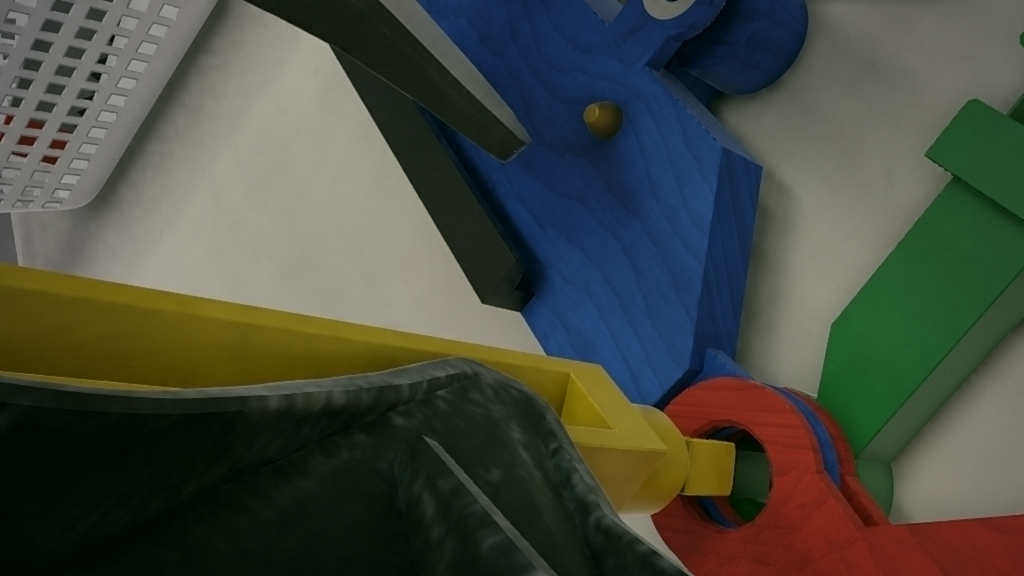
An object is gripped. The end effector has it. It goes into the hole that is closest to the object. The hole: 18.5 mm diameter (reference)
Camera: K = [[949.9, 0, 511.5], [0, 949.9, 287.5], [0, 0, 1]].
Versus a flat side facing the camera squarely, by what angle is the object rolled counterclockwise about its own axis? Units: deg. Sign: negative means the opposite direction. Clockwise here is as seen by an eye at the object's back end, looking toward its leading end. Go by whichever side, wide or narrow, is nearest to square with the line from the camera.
-5.0
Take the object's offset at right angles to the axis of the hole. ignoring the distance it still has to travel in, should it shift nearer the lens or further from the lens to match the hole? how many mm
nearer the lens, 1.8 mm
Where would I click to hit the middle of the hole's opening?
(722, 476)
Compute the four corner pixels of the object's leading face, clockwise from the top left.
(675, 438), (740, 447), (735, 491), (671, 479)
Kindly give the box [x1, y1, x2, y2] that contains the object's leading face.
[671, 438, 740, 491]
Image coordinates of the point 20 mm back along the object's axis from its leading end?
(637, 459)
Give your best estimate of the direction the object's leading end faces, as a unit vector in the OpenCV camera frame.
[0.70, 0.16, 0.70]
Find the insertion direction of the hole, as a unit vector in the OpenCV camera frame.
[0.70, 0.18, 0.70]
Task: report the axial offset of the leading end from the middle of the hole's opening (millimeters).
3.1
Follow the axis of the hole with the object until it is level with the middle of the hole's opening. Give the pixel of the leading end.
(714, 464)
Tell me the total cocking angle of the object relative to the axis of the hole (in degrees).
0.6
